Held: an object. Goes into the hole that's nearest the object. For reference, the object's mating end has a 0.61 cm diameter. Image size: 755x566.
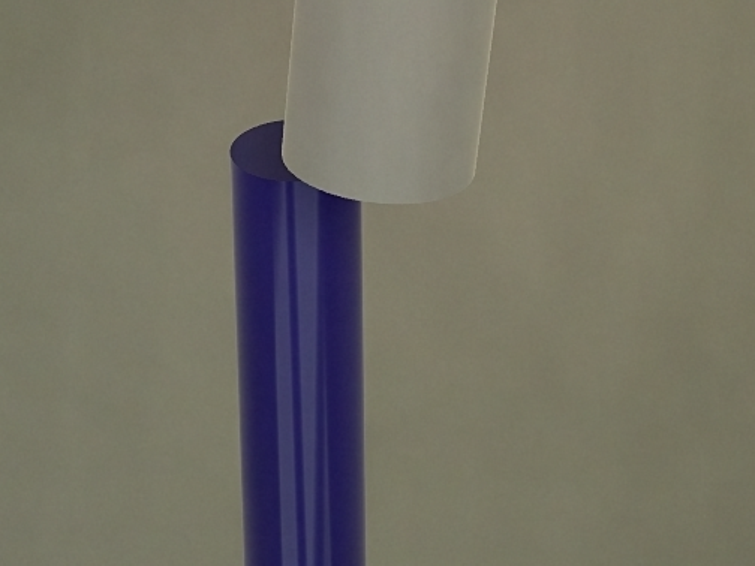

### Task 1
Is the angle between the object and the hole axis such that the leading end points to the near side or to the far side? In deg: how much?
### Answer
4° to the near side
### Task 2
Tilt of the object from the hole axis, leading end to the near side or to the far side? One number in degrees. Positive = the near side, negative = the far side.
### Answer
+4
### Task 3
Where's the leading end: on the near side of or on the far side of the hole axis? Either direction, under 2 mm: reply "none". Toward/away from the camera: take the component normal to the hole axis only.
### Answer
far side
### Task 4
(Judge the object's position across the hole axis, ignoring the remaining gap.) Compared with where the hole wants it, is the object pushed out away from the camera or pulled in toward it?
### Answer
Pushed out
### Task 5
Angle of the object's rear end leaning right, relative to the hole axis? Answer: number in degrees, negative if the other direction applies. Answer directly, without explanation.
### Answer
+6
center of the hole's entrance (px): (378, 160)
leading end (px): (295, 149)
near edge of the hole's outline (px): (377, 195)
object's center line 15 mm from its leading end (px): (301, 420)
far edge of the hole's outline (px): (379, 128)
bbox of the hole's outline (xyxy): [297, 127, 458, 196]
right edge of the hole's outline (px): (459, 168)
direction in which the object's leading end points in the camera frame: [-0.01, -0.92, -0.39]
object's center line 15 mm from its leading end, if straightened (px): (270, 431)
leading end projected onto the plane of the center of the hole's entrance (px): (299, 101)
